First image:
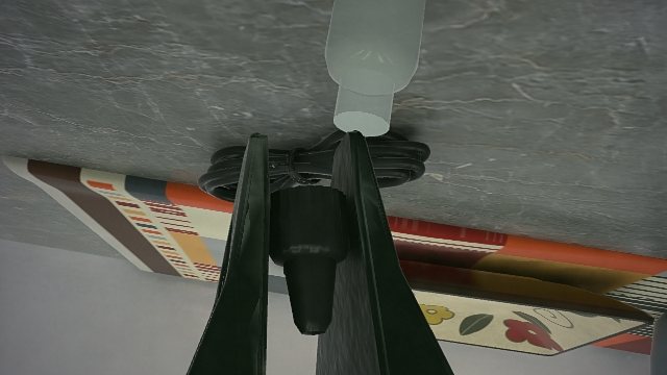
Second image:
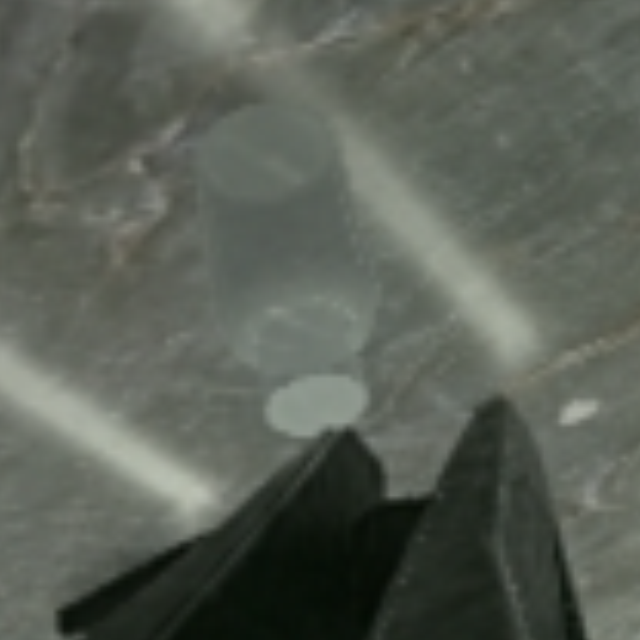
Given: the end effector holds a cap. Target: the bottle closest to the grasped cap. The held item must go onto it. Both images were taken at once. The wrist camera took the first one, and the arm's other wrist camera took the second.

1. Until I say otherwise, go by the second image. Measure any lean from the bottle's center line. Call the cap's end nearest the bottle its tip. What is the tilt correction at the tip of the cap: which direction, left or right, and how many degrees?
Left, 10°
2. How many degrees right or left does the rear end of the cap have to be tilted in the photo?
10° right.
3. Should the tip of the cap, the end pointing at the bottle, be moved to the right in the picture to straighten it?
No
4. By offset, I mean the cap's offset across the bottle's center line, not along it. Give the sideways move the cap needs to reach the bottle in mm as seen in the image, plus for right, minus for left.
-8.8 mm
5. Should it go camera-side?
No.
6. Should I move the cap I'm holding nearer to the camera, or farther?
I should move it farther.
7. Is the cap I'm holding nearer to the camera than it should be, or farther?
It's nearer than it should be.
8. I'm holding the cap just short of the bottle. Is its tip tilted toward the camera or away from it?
Toward the camera.
